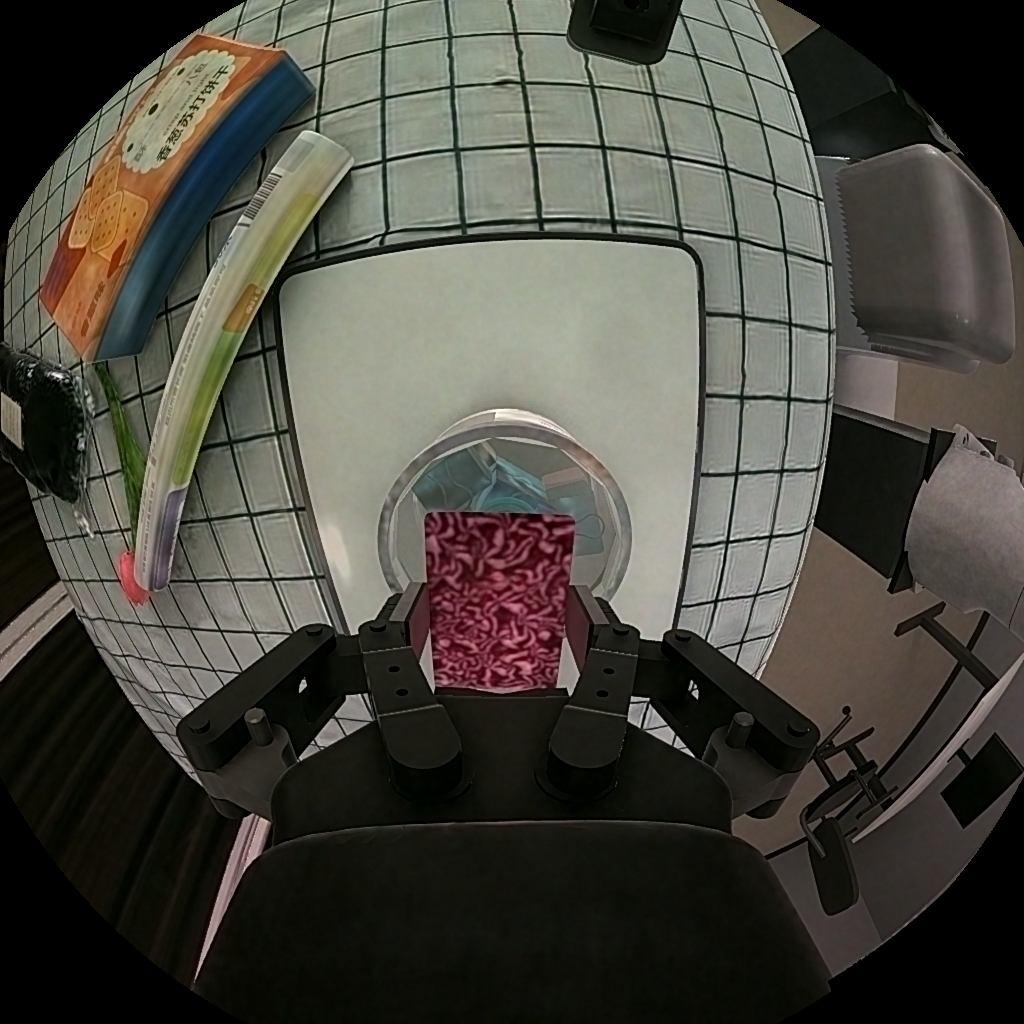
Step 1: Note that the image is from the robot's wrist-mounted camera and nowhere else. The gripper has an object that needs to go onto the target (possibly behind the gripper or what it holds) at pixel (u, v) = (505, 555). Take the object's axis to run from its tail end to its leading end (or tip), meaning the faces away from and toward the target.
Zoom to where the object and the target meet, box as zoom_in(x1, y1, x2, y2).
zoom_in(240, 270, 760, 790)
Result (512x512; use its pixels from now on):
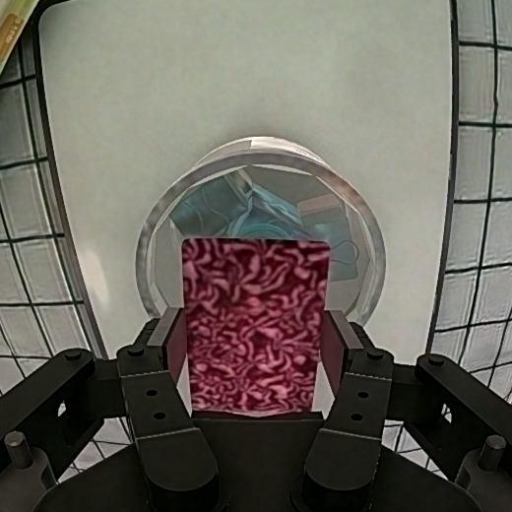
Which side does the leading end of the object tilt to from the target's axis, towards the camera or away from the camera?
away
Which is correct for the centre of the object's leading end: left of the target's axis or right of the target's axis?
left
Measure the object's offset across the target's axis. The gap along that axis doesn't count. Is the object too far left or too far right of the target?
left
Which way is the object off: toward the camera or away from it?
Away from the camera, 24.2 mm.
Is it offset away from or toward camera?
Away
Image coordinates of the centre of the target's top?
(261, 281)
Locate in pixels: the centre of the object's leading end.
(252, 337)
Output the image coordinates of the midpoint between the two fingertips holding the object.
(254, 334)
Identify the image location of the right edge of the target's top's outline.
(386, 275)
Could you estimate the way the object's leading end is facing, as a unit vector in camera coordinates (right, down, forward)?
[-0.04, -0.30, 0.95]
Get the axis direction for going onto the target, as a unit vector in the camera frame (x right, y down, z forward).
[-0.04, -0.38, 0.92]
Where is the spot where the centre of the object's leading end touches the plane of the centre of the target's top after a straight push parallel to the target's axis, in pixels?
(251, 330)
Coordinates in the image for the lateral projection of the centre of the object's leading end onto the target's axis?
(262, 286)
